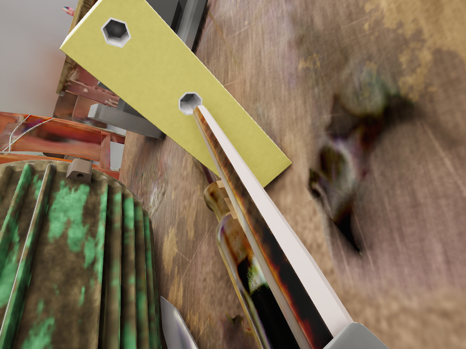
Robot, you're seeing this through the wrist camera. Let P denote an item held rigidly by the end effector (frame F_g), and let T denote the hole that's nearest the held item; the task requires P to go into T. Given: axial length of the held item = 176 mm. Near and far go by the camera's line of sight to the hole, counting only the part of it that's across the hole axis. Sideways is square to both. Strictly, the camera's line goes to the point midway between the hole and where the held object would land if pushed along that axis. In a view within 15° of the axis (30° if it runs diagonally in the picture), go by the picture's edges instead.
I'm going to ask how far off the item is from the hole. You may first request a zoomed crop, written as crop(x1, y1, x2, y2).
crop(150, 70, 250, 170)
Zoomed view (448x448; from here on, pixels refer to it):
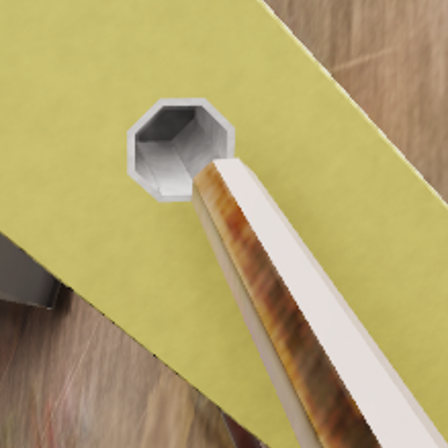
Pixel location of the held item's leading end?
[222, 186]
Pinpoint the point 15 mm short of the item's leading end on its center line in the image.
[282, 291]
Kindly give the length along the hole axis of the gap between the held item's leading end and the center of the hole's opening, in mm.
17
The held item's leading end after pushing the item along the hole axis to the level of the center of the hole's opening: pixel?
[182, 118]
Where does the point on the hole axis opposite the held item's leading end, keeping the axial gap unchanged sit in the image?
[221, 222]
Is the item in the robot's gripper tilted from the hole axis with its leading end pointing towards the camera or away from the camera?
Towards
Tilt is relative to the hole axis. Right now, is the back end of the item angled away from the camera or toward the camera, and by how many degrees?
Away from the camera, 13 degrees
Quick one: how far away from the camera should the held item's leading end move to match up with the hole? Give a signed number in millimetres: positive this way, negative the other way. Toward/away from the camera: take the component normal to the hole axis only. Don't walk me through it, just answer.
3
